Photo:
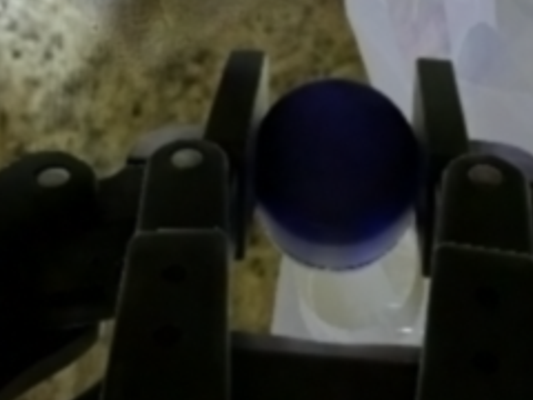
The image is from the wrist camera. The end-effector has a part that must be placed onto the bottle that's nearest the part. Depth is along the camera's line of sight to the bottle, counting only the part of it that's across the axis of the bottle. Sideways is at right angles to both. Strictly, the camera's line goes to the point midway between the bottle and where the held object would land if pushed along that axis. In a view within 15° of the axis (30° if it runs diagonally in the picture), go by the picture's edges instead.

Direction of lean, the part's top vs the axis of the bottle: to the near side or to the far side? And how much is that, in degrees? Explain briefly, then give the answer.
Bottom at (335, 189)
20 mm back along its center line: (333, 150)
If it were straight, that would be at (315, 149)
The difference has a component of 9.6 px to the near side
At about 5.45 px/mm, that's 9.6 / 5.45 = 1.8 mm
Its top leans asin(1.8 / 20) = 5° that way, so its bottom points to the far side
Answer: near side, 5°
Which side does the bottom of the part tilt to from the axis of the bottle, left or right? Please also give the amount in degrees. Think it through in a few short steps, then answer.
Bottom at (335, 189)
20 mm back along its center line: (333, 150)
If it were straight, that would be at (315, 149)
The difference has a component of 16.2 px right
At about 5.78 px/mm, that's 16.2 / 5.78 = 2.8 mm
Its top leans asin(2.8 / 20) = 8° that way, so its bottom points left
Answer: left, 8°
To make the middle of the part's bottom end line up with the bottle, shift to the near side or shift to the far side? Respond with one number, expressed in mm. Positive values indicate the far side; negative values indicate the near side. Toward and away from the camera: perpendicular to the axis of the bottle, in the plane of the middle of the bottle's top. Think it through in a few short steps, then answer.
Bottom at (335, 189), bottle at (353, 260)
Gap along the axis ≈ 22.7 mm
Pushed straight on, it lands at (354, 227)
Its miss has a component of 28.9 px to the far side
Scale that way ≈ 4.86 px/mm
Offset = 28.9 / 4.86 = 5.9 mm
Answer: -5.9
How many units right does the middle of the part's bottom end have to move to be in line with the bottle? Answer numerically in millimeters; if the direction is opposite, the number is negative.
-3.3
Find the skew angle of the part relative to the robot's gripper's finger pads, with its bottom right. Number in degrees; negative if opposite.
1
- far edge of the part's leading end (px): (299, 121)
